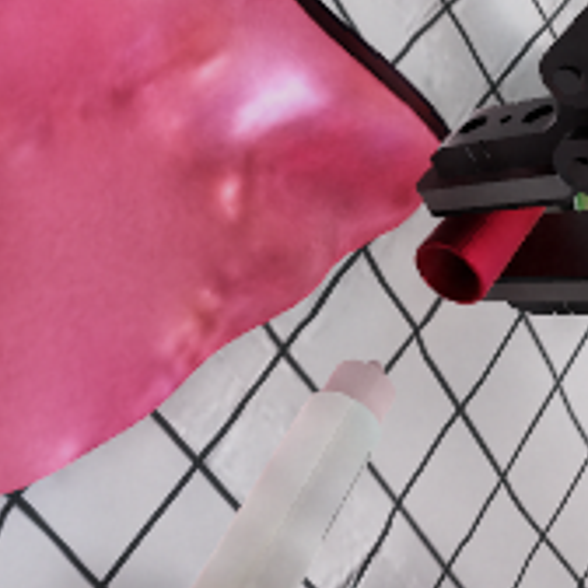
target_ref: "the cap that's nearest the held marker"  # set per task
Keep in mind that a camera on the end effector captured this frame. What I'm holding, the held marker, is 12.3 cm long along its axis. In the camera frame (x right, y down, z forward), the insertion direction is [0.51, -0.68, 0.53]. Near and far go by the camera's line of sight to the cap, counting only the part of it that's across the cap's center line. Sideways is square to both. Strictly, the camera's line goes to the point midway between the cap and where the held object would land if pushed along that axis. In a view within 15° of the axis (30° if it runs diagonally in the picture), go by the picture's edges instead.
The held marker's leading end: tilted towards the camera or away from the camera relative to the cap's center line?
away

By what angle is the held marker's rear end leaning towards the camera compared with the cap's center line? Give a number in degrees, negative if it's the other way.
9

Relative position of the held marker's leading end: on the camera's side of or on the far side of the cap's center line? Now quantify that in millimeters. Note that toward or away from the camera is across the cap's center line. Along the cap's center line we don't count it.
far side, 3 mm

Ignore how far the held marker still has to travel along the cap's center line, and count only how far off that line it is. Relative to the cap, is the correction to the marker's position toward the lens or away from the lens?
Toward the lens

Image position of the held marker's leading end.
[377, 362]

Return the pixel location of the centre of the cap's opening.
[448, 275]

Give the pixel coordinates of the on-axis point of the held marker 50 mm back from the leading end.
[256, 569]

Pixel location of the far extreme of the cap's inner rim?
[436, 290]

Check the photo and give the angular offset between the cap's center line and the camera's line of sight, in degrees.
54°

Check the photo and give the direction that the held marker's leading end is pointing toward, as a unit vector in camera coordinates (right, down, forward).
[0.36, -0.67, 0.65]

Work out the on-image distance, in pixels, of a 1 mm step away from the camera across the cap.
3.0

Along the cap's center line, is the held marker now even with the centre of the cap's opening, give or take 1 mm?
no

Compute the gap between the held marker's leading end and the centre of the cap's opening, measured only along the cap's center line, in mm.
24 mm

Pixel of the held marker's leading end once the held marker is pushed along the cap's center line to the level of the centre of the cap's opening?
[442, 280]

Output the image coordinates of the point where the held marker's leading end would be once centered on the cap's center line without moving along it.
[383, 357]

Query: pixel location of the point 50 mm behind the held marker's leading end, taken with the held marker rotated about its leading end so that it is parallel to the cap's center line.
[219, 563]
